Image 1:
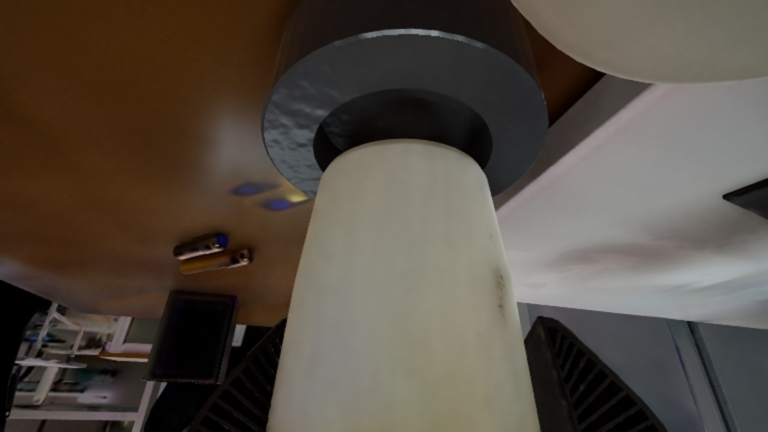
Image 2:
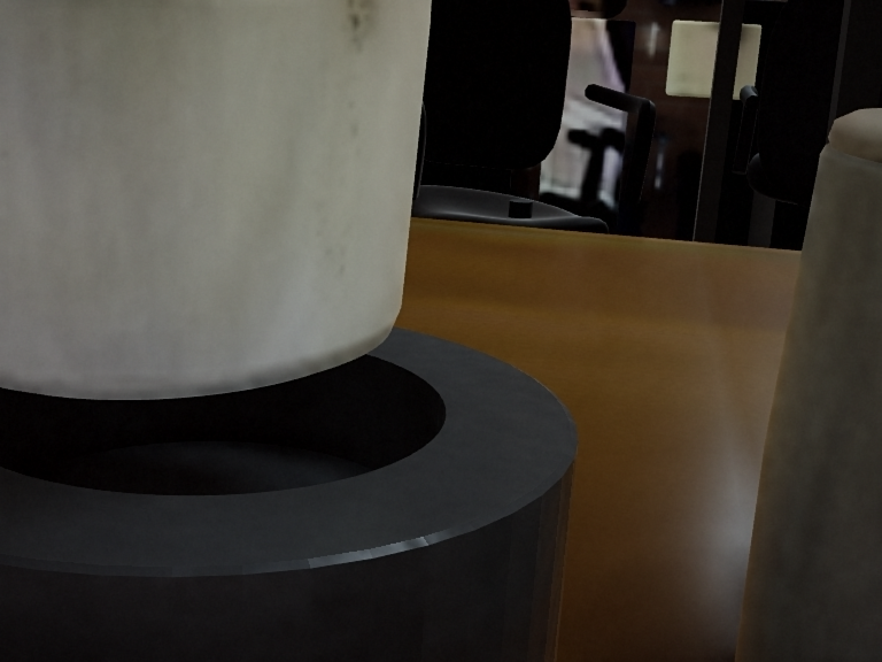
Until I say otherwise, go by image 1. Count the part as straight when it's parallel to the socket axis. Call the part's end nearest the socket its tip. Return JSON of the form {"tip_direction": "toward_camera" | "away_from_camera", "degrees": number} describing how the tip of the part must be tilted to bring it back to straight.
{"tip_direction": "away_from_camera", "degrees": 4}

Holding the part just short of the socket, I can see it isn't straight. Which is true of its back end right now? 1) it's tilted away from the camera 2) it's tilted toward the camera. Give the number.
1

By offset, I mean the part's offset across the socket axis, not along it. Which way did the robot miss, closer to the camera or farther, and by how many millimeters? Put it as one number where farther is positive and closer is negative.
+5 mm

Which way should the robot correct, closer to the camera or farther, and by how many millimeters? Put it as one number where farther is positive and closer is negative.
-5 mm
